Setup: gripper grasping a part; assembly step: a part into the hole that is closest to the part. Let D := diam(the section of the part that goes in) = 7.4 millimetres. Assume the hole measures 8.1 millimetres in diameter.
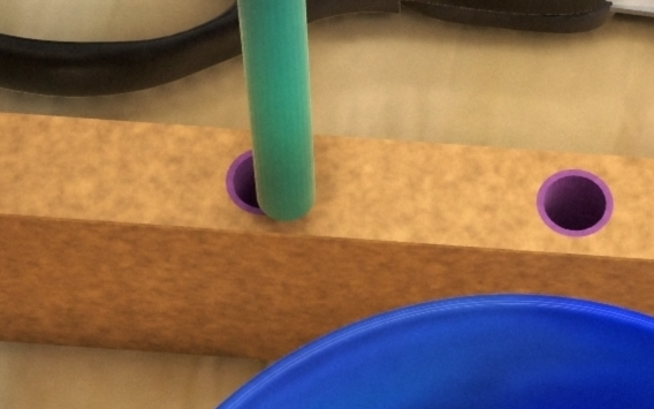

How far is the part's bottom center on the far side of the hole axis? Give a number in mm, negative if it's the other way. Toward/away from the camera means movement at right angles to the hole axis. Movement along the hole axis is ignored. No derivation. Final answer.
-5

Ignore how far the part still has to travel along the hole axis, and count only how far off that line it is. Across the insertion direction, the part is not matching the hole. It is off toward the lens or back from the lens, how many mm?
Toward the lens, 5 mm.

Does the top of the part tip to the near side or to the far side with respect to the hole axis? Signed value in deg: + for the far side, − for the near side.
0

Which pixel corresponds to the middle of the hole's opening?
[264, 181]

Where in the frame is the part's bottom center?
[286, 201]

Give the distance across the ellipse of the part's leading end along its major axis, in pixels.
57

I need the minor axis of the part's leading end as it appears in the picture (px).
50

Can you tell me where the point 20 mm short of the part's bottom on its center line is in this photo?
[281, 123]

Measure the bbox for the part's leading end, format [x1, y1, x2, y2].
[258, 176, 315, 226]

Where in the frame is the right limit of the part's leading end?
[315, 199]

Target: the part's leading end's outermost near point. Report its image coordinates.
[288, 226]

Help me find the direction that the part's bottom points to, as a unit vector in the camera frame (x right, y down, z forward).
[-0.04, 0.41, 0.91]

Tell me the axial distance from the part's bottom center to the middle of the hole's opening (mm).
3

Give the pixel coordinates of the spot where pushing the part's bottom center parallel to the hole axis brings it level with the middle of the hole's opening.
[287, 211]
